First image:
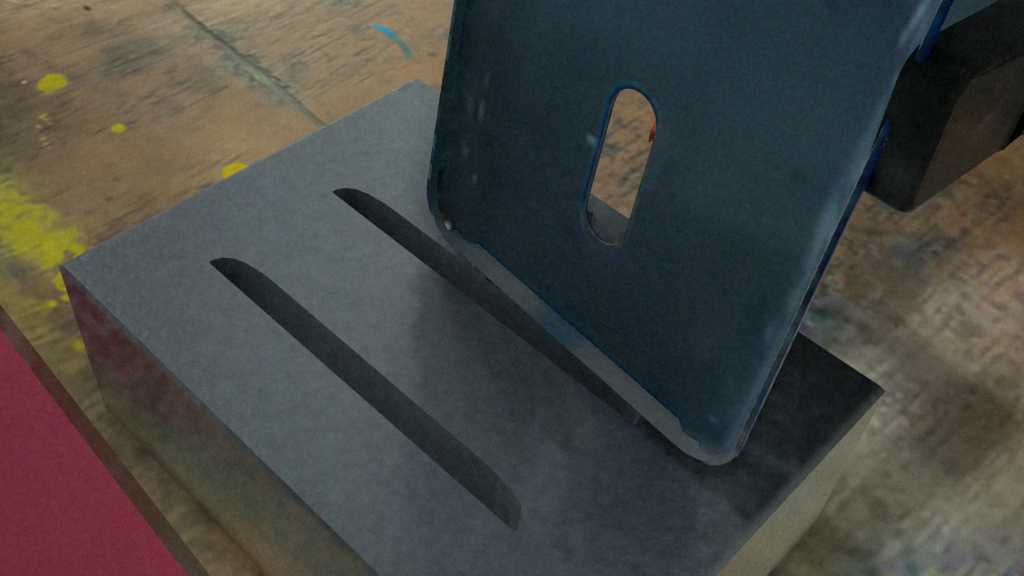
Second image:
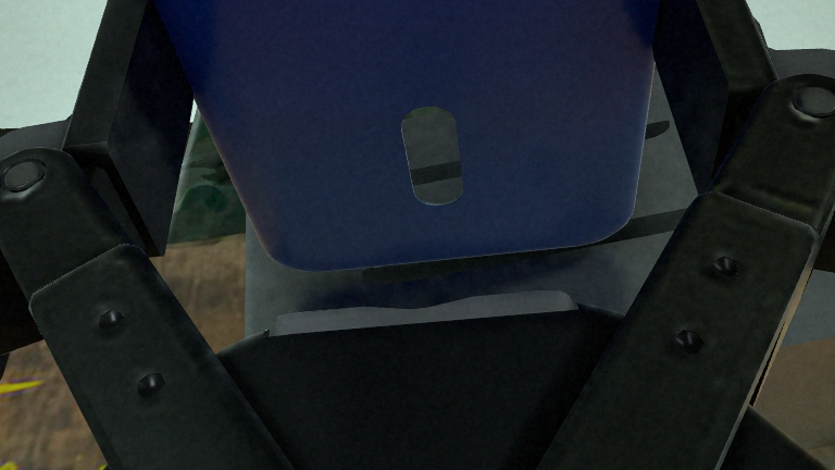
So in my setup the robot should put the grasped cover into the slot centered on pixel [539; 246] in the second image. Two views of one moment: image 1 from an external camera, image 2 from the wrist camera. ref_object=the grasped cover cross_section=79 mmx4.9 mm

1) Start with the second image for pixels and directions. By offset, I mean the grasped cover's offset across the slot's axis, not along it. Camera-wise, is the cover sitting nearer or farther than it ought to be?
nearer
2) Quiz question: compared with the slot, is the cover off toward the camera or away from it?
Toward it
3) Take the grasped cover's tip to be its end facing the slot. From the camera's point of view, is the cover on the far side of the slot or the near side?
The near side
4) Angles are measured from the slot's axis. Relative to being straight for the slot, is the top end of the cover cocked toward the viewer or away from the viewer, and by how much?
Toward the viewer, 8.1°
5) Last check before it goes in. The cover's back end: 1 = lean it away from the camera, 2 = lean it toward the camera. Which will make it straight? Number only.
1
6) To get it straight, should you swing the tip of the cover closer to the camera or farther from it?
closer
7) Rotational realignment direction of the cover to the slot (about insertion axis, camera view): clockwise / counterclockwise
counterclockwise
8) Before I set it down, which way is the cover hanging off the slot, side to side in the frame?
Left
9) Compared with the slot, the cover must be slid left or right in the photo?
Right
